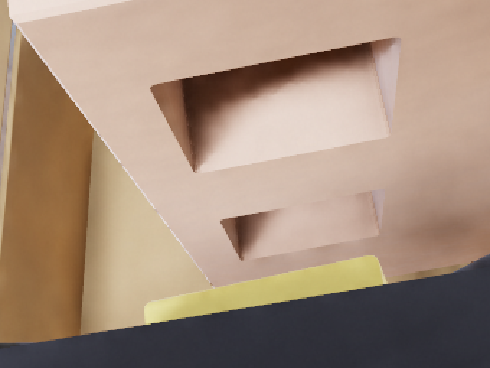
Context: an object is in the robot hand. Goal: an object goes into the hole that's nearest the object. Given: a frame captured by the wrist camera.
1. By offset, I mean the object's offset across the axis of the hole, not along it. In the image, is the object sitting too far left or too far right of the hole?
Left
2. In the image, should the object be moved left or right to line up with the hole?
Right
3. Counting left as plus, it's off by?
5.1 mm
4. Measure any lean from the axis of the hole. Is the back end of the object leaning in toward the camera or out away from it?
toward
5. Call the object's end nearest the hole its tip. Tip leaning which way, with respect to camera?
Away from the camera.
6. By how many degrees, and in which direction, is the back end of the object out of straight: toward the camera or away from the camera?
5°, toward the camera
